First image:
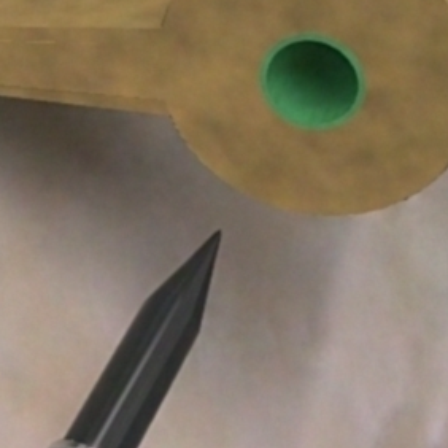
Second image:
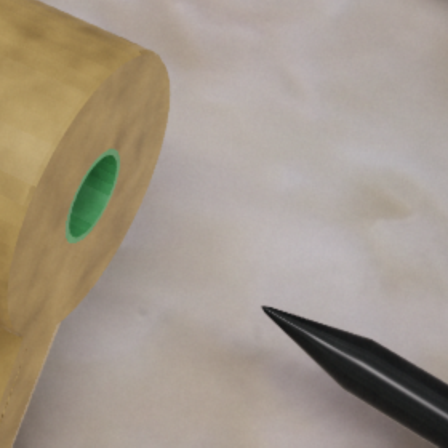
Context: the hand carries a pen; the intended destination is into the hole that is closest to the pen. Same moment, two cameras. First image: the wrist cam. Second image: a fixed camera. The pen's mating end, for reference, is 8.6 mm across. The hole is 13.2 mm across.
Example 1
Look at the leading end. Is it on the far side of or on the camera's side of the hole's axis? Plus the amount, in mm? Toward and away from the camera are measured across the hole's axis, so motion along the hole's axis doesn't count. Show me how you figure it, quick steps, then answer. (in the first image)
The first image: leading end at [220, 229], hole at [311, 82]
The second image: leading end at [261, 306], hole at [93, 196]
Let g be the gap along the axis, d the offset away from the first image's camera, and s the offset to the right in the first image
s ≈ -2.9 mm
In the first image it looks 21.8 mm out along the axis: 0.55 g + 0.84 d + 0.01 s = 21.8
In the second image it looks 28.9 mm out along the axis: 0.94 g + 0.33 d + 0.04 s = 28.9
Solving: g = 28.2 mm, d = 7.5 mm
=> 7.5 mm to the far side

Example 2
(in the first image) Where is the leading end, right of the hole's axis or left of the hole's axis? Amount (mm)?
2.9 mm left

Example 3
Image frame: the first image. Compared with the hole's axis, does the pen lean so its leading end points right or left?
right

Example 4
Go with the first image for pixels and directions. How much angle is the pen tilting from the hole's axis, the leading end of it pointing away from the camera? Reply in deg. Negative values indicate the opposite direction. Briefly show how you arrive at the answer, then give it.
If it were straight, the pen would be seen about 39° from end-on
It's seen about 55° from end-on
Its tail end leans 55 - 39 = 16° away from the camera, so its leading end points towards the camera
=> -16
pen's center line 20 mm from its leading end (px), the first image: [156, 342]
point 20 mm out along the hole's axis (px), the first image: [276, 161]
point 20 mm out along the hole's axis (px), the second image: [212, 253]
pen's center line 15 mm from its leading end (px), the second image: [351, 360]
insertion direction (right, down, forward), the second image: [-0.86, -0.38, 0.34]
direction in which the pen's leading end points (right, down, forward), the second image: [-0.86, -0.51, 0.10]
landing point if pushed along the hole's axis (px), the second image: [96, 225]
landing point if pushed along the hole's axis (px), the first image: [274, 116]

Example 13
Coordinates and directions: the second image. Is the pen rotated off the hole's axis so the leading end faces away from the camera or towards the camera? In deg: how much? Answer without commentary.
15° towards

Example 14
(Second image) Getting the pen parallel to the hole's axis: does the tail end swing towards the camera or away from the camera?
towards
